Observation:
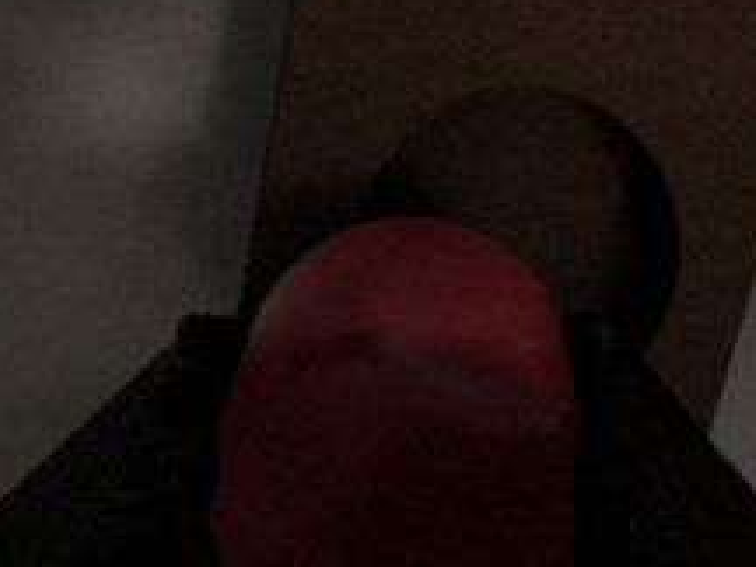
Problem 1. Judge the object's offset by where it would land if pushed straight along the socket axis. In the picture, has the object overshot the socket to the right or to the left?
It has overshot to the left.
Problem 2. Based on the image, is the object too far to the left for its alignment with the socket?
Yes
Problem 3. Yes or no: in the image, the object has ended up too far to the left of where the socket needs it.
Yes
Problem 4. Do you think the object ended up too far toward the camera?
No
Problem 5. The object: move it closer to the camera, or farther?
Closer
